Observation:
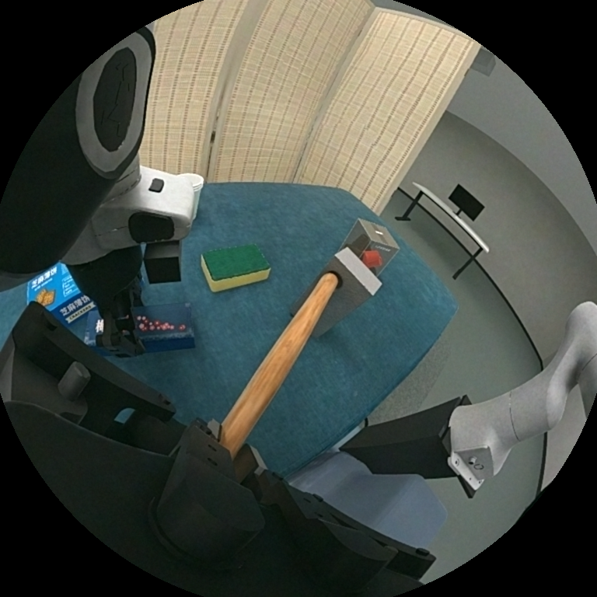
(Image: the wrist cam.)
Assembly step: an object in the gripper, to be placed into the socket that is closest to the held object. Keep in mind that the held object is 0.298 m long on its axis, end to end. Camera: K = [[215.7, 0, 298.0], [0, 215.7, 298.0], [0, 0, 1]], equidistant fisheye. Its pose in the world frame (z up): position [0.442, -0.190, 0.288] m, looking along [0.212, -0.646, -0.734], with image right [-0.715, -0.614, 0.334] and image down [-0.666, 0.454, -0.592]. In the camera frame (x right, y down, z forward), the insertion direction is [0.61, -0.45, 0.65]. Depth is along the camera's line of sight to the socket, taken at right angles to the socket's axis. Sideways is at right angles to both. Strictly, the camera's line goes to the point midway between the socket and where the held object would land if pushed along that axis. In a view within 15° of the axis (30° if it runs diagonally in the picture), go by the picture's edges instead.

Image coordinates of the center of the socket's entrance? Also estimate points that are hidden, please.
[332, 281]

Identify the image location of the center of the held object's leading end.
[328, 281]

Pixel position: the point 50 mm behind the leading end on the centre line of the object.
[317, 300]

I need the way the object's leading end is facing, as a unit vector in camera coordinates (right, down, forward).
[0.37, -0.48, 0.80]

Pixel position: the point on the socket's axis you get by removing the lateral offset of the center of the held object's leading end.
[330, 282]

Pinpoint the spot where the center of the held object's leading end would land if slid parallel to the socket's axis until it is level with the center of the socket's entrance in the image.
[330, 280]

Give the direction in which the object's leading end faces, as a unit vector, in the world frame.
[0.22, -0.96, -0.18]

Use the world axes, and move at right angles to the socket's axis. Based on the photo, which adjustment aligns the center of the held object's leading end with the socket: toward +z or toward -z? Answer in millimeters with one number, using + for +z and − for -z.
0.3

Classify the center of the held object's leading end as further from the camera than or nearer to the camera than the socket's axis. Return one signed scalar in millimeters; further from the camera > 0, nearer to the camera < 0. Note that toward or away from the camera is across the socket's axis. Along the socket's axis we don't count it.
0.9

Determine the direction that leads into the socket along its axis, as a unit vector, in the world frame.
[0.00, -1.00, 0.00]

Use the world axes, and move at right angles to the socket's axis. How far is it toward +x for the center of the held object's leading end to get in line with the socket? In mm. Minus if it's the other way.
-2.7

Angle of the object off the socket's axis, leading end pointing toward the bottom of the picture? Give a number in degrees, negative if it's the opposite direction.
-10

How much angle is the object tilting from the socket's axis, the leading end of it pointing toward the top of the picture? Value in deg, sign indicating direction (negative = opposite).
10

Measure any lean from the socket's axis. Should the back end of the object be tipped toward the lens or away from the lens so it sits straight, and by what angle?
Away from the lens, 13°
